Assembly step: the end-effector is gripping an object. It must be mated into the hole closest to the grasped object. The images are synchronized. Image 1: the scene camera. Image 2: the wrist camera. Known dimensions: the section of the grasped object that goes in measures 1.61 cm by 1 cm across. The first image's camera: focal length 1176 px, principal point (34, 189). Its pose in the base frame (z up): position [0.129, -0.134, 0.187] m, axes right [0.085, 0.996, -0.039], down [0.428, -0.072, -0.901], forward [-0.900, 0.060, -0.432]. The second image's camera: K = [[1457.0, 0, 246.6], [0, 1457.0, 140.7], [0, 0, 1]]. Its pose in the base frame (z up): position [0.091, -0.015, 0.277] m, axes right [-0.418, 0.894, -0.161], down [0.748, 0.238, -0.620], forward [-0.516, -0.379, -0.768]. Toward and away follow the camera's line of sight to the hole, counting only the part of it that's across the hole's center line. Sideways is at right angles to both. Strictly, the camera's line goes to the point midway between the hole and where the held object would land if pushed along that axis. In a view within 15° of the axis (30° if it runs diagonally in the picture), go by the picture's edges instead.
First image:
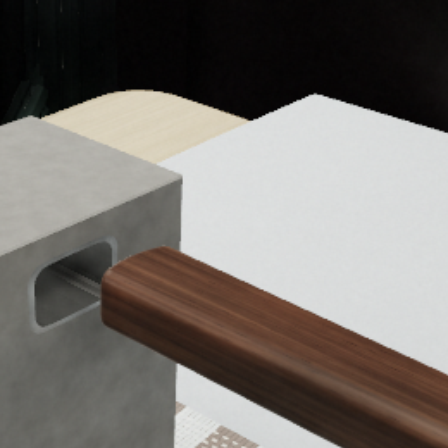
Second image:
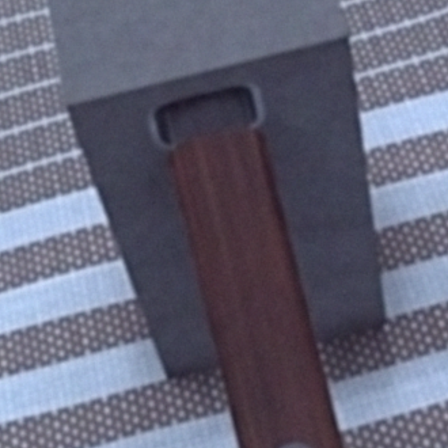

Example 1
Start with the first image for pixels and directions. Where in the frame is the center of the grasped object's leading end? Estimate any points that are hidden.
(127, 280)
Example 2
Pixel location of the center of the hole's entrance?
(74, 283)
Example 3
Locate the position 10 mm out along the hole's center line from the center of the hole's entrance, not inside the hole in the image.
(117, 305)
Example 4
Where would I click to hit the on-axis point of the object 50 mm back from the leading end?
(408, 418)
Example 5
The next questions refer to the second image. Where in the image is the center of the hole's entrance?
(206, 115)
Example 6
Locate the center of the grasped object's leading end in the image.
(216, 147)
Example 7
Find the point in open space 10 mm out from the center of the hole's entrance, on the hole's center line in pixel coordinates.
(216, 159)
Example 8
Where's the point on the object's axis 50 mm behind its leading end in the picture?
(281, 409)
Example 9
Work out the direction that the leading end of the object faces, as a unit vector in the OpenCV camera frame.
[-0.20, -0.74, 0.64]
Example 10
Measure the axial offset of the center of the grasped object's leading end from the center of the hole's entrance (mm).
11.8 mm
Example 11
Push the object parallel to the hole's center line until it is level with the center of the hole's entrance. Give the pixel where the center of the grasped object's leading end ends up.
(203, 95)
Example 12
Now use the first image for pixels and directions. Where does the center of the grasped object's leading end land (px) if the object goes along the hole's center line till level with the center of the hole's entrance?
(76, 255)
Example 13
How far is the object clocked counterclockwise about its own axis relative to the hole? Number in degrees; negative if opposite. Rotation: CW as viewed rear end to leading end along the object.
-1
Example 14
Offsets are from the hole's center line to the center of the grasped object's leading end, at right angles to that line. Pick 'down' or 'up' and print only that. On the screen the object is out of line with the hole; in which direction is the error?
up
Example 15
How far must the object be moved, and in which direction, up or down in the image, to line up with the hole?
4.2 mm down
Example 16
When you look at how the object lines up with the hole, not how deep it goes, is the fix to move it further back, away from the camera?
Yes
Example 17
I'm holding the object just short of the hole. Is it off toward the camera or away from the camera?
It's off toward the camera.
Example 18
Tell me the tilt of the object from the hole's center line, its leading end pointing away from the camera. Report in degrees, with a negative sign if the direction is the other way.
0
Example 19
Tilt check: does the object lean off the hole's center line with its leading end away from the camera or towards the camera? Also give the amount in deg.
0 deg
